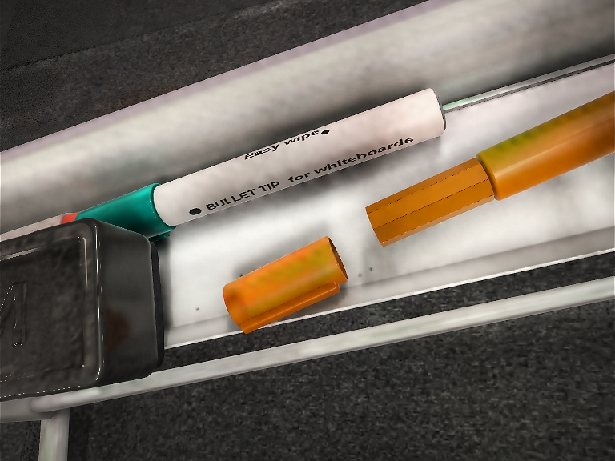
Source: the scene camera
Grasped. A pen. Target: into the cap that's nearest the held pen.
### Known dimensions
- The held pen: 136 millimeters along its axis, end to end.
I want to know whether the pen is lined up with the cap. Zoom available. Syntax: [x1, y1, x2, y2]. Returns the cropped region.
[220, 80, 470, 330]
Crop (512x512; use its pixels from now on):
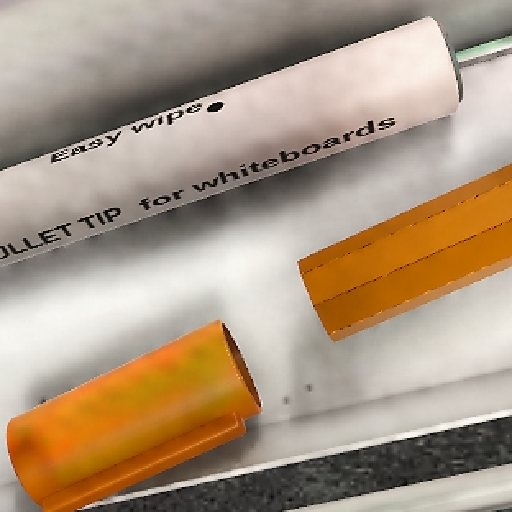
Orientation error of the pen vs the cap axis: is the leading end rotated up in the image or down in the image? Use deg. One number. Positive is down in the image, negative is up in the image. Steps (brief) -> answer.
Leading end at [315, 301]
20 mm back along its center line: [439, 247]
If it were straight, that would be at [437, 246]
The difference has a component of 1.8 px down in the image
At about 6.67 px/mm, that's 1.8 / 6.67 = 0.3 mm
Its back end leans asin(0.3 / 20) = 1° that way, so its leading end points up in the image
=> -1
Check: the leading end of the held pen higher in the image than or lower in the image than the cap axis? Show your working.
Leading end at [315, 301], cap at [241, 364]
Gap along the axis ≈ 14.7 mm
Pushed straight in, it lands at [229, 340]
Its miss has a component of 26.9 px up in the image
Scale that way ≈ 6.39 px/mm
Offset = 26.9 / 6.39 = 4.2 mm
=> Higher
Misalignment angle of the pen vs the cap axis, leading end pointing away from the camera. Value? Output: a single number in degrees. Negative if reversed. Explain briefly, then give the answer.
If it were straight, the pen would be seen about 91° from end-on
It's seen about 85° from end-on
Its back end leans 91 - 85 = 6° towards the camera, so its leading end points away from the camera
=> 6
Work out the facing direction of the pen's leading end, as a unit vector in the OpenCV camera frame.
[-0.89, 0.40, 0.23]
